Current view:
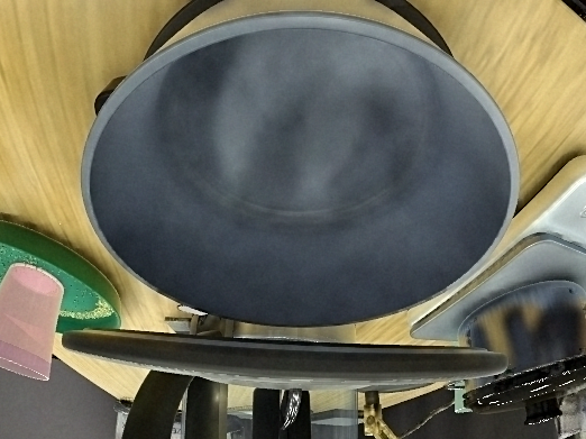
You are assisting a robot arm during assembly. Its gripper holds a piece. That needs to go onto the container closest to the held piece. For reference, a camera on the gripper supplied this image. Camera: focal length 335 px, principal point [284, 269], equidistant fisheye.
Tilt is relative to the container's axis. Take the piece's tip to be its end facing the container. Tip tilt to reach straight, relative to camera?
15° away from the camera.
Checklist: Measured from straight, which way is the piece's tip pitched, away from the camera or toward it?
The tip is pitched 15° toward the camera.
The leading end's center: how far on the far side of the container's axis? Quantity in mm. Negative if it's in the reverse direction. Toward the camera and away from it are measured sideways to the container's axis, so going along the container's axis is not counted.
19
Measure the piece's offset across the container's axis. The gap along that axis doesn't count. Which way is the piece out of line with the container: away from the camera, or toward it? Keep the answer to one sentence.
It is out of line away from the camera.
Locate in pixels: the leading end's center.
[284, 353]
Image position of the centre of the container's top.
[301, 246]
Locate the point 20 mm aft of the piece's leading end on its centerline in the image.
[281, 419]
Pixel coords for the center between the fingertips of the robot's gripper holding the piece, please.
[280, 399]
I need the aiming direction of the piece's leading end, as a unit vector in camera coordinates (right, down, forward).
[0.05, -0.96, 0.27]
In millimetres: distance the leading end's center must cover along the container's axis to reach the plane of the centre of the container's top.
24 mm
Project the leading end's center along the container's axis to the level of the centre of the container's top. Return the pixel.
[286, 280]
